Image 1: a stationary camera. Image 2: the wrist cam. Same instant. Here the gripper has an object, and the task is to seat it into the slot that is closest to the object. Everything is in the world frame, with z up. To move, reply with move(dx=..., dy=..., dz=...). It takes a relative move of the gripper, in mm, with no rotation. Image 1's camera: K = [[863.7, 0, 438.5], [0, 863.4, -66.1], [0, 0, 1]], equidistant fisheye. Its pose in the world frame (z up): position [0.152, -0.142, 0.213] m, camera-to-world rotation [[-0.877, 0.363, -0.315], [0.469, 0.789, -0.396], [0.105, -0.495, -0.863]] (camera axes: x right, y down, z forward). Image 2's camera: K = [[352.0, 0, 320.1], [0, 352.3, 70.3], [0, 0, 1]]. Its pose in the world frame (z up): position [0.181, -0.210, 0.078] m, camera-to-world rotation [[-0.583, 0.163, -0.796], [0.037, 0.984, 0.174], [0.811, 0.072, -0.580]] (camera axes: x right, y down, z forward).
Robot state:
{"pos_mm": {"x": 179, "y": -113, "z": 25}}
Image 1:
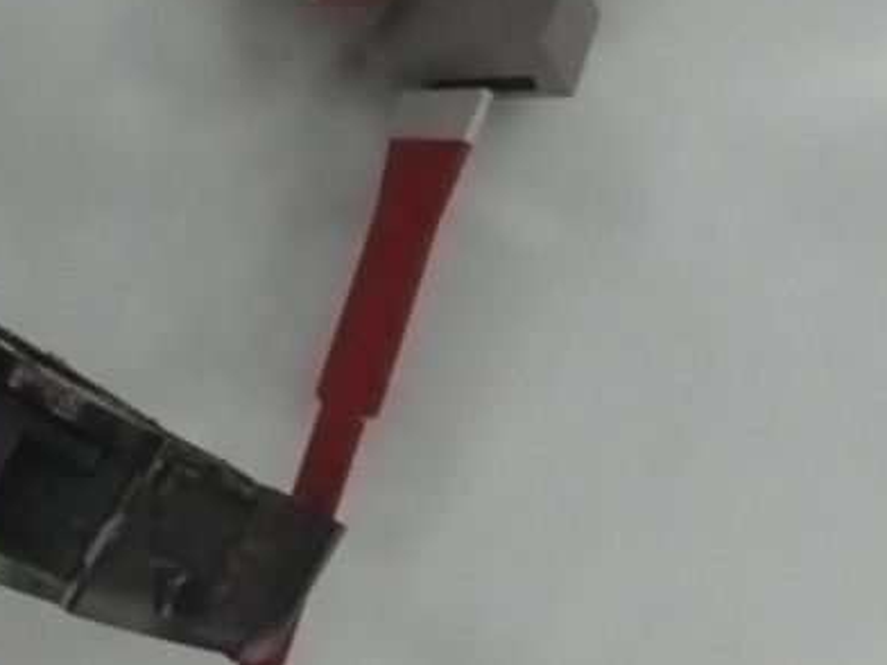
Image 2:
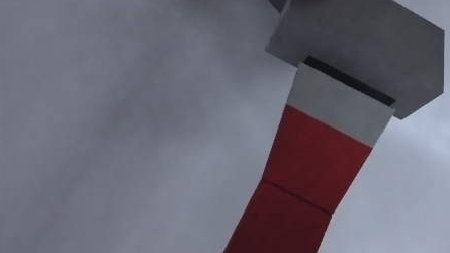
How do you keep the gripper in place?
move(dx=0, dy=0, dz=0)
